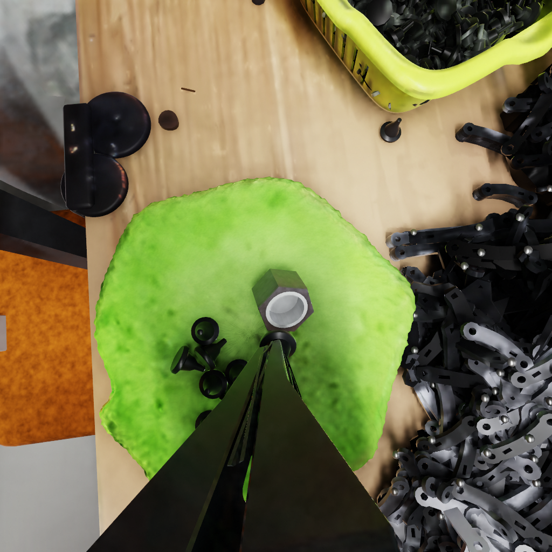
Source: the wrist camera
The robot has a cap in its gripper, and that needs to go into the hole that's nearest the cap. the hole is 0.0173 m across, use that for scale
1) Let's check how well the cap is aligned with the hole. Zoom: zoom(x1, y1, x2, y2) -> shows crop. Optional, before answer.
zoom(200, 270, 320, 390)
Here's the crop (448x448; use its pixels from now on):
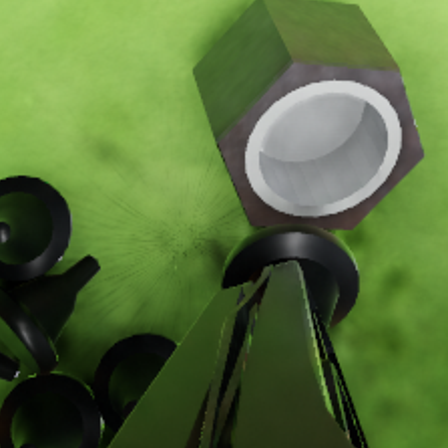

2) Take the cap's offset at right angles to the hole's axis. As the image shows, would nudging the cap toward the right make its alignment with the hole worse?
No

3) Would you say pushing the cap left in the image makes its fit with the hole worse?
Yes

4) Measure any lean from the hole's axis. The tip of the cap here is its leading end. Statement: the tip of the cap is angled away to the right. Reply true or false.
true

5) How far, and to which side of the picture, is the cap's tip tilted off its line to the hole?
10° to the right

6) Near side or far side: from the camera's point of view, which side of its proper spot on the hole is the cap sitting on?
Far side

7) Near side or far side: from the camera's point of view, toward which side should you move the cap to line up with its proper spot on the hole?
Near side
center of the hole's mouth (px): (324, 150)
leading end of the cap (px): (289, 272)
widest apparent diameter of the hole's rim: 135 px
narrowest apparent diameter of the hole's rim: 107 px
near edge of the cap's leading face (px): (267, 220)
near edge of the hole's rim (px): (304, 98)
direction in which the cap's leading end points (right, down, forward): [-0.05, -0.47, 0.88]
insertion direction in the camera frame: [-0.23, -0.46, 0.86]
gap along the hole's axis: 17.2 mm
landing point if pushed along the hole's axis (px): (258, 185)
